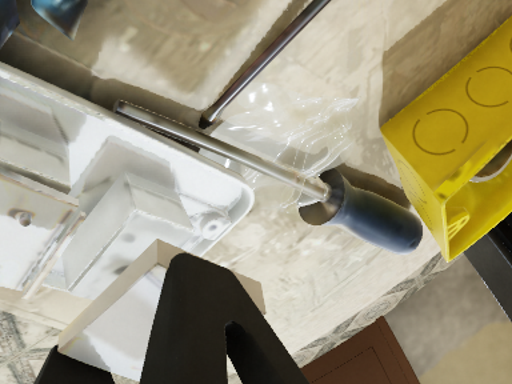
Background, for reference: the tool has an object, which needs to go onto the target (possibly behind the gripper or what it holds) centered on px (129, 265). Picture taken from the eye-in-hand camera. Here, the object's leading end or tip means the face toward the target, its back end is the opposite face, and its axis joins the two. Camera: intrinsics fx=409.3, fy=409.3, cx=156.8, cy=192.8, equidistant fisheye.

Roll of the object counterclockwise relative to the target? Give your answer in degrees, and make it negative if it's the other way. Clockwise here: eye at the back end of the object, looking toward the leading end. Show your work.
Across its leading end, its midline runs from [97, 295] to [198, 328]
Matched to the target, that would run from [98, 293] to [197, 329]
So it's rolled about 3° counterclockwise
So: 3
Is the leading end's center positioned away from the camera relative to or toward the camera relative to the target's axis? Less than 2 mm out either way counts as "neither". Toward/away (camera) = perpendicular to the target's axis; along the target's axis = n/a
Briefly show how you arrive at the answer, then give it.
Leading end at [151, 313], target at [129, 265]
Gap along the axis ≈ 35.4 mm
Pushed straight on, it lands at [126, 208]
Its miss has a component of 56.0 px toward the camera
Scale that way ≈ 2.11 px/mm
Offset = 56.0 / 2.11 = 26.5 mm
So: Toward
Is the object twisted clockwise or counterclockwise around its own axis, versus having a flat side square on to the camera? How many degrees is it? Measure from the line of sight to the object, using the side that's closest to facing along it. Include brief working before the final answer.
Across its leading end, its midline runs from [97, 295] to [198, 328]
Square to the camera, that would run from [91, 311] to [210, 313]
So it's rolled about 31° clockwise
So: Clockwise, 31°
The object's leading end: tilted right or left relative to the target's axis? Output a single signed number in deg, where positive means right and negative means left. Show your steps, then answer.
Leading end at [151, 313]
10 mm back along its center line: [150, 351]
If it were straight, that would be at [160, 350]
The difference has a component of 9.6 px left
At about 4.59 px/mm, that's 9.6 / 4.59 = 2.1 mm
Its back end leans asin(2.1 / 10) = 12° that way, so its leading end points right
So: 12
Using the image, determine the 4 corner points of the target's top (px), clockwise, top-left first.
[138, 209], [198, 230], [123, 307], [68, 295]
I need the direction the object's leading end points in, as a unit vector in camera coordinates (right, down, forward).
[0.00, -0.67, 0.74]
